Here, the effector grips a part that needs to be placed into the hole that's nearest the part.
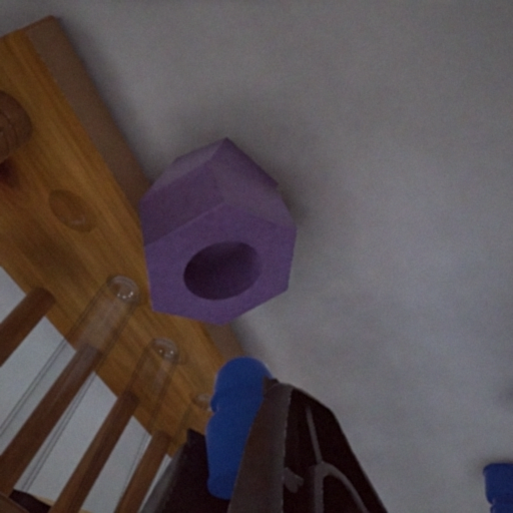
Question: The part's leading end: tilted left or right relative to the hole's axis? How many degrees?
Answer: right, 5°

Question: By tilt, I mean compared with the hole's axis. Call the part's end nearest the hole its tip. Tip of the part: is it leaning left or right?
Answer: Right.

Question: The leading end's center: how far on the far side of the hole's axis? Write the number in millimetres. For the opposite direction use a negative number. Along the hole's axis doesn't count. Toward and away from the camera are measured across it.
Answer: 0.0

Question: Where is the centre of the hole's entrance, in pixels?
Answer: (223, 272)

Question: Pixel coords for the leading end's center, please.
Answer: (240, 366)

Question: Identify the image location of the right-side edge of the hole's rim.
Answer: (262, 260)

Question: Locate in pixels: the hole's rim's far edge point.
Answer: (230, 297)

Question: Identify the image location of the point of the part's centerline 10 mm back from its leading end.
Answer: (250, 417)

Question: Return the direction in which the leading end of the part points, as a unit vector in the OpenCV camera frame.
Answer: [-0.19, -0.70, 0.69]

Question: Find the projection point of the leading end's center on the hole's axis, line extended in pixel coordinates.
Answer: (251, 362)

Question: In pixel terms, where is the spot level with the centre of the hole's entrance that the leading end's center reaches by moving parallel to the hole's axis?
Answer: (214, 275)
